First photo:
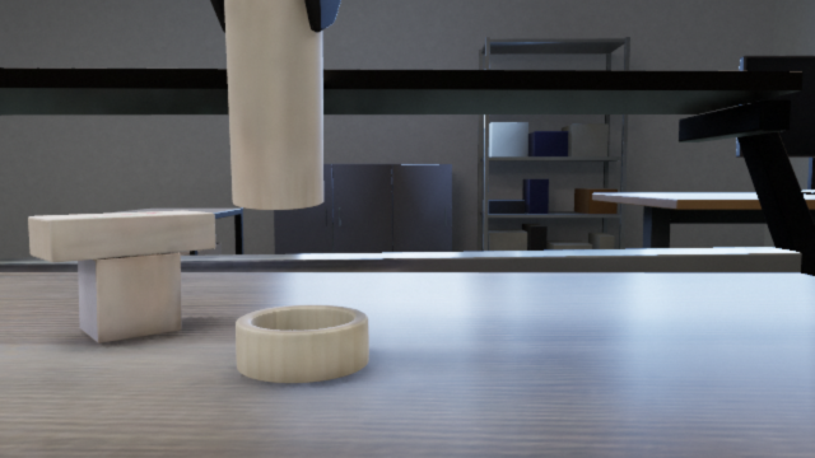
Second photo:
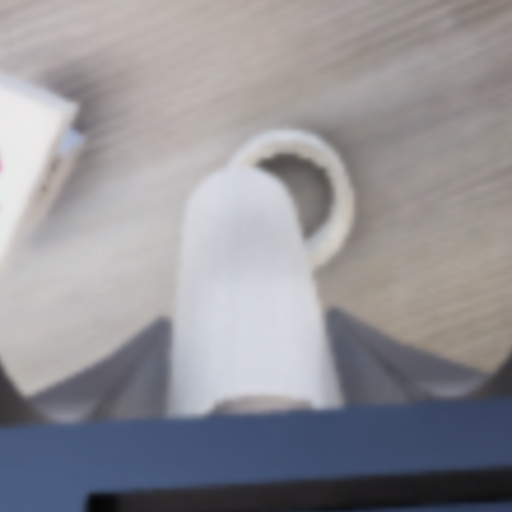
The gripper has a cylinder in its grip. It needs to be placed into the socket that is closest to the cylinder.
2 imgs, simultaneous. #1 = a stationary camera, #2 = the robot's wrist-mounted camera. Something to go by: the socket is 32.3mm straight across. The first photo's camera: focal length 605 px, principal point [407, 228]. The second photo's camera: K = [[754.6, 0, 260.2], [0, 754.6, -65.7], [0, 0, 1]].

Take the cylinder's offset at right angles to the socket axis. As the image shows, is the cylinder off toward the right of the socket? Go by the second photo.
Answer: No
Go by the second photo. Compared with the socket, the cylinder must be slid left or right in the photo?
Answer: Right
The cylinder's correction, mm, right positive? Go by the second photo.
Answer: 12.7 mm
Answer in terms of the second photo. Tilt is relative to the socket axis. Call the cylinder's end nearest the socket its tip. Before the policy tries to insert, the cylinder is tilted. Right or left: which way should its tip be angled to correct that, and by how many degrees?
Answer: Right, 4 degrees
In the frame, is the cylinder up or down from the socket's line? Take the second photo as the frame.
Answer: It's up from the line in the frame.
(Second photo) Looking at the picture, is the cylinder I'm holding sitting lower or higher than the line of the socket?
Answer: higher
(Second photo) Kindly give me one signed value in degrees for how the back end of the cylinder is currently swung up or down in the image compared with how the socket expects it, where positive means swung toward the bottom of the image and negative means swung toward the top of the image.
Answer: +7°
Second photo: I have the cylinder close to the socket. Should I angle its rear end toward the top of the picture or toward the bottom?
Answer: Top
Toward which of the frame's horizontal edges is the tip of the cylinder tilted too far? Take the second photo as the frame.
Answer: Toward the top edge
